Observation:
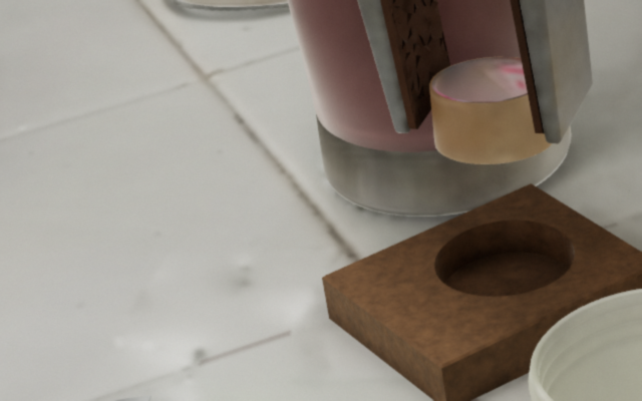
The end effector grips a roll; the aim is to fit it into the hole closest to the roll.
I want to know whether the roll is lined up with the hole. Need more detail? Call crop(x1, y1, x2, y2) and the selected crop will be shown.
crop(312, 50, 642, 380)
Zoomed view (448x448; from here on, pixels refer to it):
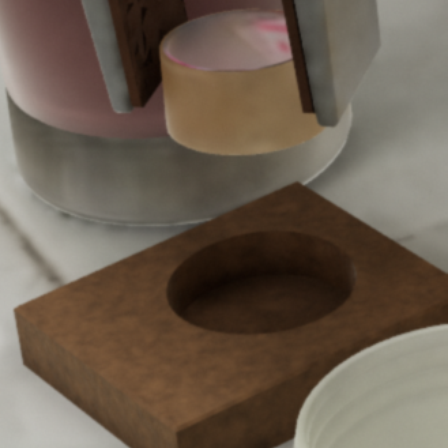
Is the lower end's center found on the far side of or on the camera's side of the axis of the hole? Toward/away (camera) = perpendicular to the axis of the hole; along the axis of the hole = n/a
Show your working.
Lower end at [251, 118], hole at [262, 281]
Gap along the axis ≈ 33.4 mm
Pushed straight in, it lands at [271, 269]
Its miss has a component of 10.5 px away from the camera
Scale that way ≈ 2.71 px/mm
Offset = 10.5 / 2.71 = 3.9 mm
Final answer: Far side
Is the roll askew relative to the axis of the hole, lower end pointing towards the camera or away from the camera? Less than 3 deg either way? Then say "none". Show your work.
If it were straight, the roll would be seen about 61° from end-on
It's seen about 65° from end-on
Its rear end leans 65 - 61 = 4° away from the camera, so its lower end points towards the camera
Final answer: Towards
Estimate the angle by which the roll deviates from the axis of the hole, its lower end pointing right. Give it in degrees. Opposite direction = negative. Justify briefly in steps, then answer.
Lower end at [251, 118]
10 mm back along its center line: [246, 70]
If it were straight, that would be at [245, 71]
The difference has a component of 1.1 px right
At about 5.39 px/mm, that's 1.1 / 5.39 = 0.2 mm
Its rear end leans asin(0.2 / 10) = 1° that way, so its lower end points left
Final answer: -1
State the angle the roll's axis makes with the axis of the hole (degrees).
4 deg
